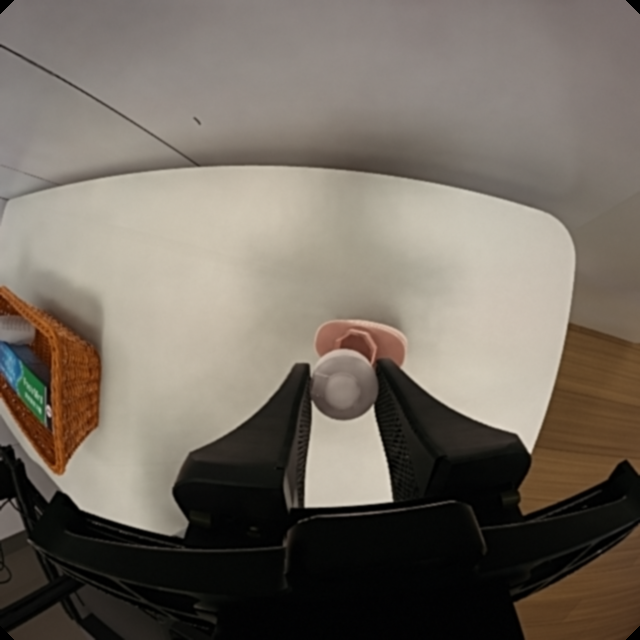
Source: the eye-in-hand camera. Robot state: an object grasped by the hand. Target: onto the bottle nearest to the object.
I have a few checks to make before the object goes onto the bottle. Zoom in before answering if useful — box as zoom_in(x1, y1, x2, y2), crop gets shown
zoom_in(280, 300, 410, 430)
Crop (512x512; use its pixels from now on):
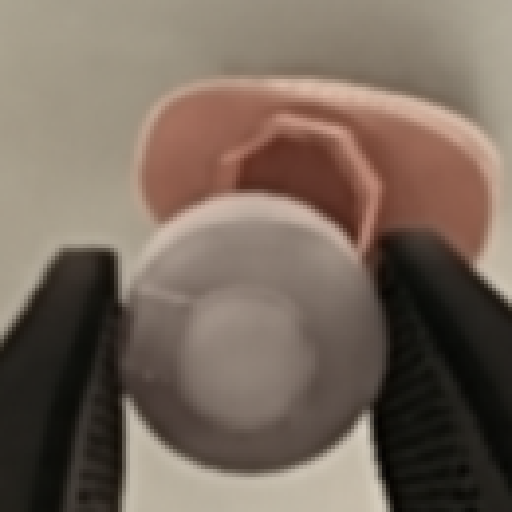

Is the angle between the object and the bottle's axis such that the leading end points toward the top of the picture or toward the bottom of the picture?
Up

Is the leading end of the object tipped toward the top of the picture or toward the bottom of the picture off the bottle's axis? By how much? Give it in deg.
Up, 5°

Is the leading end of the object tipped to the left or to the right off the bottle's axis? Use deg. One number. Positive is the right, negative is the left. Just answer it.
-13

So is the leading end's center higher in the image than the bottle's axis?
No

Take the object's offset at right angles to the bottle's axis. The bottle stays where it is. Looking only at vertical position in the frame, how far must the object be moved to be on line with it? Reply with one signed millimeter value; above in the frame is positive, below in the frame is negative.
+9.9 mm
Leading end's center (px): (248, 311)
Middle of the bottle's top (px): (282, 207)
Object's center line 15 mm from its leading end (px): (253, 355)
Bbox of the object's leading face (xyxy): [126, 191, 369, 424]
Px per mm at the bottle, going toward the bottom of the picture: 9.0
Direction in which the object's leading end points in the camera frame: [0.05, -0.08, 1.00]
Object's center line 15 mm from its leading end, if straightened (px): (217, 340)
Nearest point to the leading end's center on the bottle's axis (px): (266, 217)
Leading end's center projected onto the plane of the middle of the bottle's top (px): (265, 294)
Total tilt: 14°
